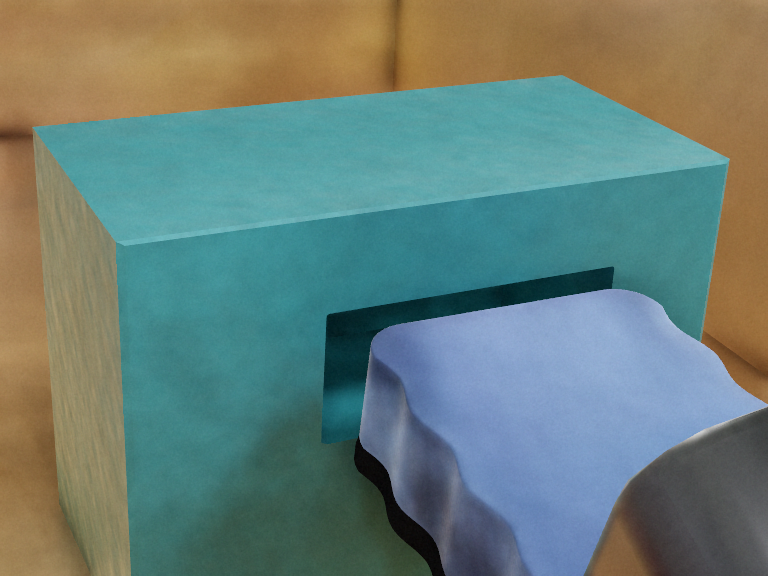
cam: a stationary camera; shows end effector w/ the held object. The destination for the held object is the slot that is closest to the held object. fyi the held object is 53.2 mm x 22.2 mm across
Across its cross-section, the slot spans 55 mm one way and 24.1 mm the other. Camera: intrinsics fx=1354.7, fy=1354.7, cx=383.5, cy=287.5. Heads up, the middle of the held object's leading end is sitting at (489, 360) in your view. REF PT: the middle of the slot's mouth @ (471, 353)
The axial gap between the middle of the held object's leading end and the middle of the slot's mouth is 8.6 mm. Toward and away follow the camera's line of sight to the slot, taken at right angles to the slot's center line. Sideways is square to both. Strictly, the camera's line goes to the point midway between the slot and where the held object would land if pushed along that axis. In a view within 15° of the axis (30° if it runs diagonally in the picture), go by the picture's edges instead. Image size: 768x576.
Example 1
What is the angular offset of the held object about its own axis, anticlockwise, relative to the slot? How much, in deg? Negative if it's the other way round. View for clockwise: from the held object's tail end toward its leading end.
0

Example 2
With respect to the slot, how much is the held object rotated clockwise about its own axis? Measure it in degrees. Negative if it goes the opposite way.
0

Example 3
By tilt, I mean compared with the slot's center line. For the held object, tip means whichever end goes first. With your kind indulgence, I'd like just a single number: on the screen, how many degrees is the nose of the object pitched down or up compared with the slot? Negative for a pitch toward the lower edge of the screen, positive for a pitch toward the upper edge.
+6°

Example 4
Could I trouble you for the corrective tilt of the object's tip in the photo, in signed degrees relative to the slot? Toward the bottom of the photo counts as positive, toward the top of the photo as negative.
+6°

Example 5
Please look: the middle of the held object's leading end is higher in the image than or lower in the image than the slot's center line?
Higher

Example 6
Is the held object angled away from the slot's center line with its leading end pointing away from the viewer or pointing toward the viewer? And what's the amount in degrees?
Toward, 6 deg

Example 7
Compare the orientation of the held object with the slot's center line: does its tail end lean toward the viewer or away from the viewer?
Away

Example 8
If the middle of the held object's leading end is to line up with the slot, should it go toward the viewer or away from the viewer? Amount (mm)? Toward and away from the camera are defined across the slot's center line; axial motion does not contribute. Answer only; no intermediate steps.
Away, 3.5 mm

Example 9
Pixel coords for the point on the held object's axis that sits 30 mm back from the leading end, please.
(586, 475)

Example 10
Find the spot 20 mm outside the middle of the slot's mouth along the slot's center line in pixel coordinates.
(532, 408)

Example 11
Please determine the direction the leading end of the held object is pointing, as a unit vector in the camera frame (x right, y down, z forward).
[-0.42, -0.52, 0.74]

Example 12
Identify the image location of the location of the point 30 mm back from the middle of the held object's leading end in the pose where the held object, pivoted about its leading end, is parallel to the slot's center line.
(590, 450)

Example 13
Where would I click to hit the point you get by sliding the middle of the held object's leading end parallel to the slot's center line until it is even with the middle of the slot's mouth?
(464, 337)
